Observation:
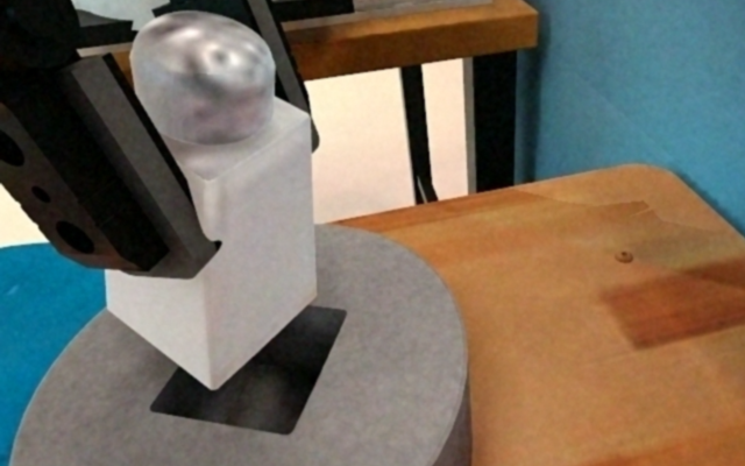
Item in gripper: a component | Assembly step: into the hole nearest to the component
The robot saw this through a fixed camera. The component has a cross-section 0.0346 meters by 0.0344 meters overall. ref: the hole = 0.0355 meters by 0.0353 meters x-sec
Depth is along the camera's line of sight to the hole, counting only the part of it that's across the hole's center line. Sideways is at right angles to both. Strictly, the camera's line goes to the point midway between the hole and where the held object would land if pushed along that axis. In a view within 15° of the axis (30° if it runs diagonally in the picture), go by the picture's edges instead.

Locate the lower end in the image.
(218, 302)
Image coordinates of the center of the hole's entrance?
(256, 356)
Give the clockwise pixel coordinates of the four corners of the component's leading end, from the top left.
(104, 309), (222, 230), (318, 296), (214, 394)
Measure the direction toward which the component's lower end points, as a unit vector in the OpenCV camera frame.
[-0.24, 0.73, 0.64]
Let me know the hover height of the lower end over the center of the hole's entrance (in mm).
10.0 mm
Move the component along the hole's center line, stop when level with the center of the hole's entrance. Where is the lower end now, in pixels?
(230, 328)
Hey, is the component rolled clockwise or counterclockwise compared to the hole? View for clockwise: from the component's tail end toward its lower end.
Clockwise
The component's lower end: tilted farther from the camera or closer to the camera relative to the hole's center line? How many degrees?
Farther, 14°
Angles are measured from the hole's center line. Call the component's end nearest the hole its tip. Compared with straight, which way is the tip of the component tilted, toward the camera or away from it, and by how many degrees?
Away from the camera, 14°
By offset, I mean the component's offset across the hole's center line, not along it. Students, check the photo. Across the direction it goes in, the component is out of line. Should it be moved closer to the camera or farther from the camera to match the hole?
Closer
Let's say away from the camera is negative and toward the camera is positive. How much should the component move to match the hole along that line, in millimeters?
+12.8 mm
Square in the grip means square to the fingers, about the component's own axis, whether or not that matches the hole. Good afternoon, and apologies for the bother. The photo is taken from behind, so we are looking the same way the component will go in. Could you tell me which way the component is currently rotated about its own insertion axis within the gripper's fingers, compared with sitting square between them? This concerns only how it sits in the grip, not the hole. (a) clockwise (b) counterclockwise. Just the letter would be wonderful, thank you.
a
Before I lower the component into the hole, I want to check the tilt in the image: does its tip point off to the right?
No
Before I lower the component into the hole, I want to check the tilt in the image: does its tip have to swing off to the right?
Yes
